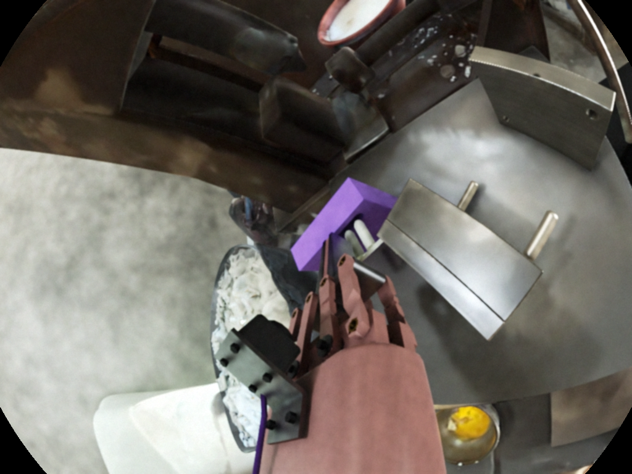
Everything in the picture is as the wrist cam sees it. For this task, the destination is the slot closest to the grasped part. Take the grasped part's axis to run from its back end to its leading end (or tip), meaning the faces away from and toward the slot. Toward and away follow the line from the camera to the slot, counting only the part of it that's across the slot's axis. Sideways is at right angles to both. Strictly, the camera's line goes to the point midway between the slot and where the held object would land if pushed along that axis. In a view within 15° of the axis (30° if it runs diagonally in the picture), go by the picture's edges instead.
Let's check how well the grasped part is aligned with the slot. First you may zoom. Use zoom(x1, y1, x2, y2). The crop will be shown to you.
zoom(300, 180, 400, 280)
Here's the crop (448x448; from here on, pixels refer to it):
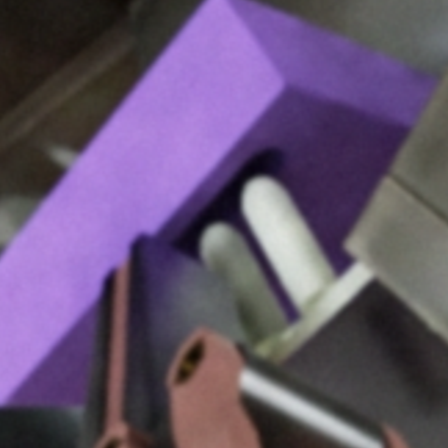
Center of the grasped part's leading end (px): (195, 256)
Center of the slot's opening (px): (201, 233)
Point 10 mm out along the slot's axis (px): (223, 272)
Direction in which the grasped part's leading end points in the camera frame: [-0.31, -0.74, 0.60]
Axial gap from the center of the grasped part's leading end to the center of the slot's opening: 4 mm
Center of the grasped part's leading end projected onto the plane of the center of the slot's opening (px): (187, 242)

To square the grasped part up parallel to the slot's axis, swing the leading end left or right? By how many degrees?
Left, 1.4°

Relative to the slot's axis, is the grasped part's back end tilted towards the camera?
Yes
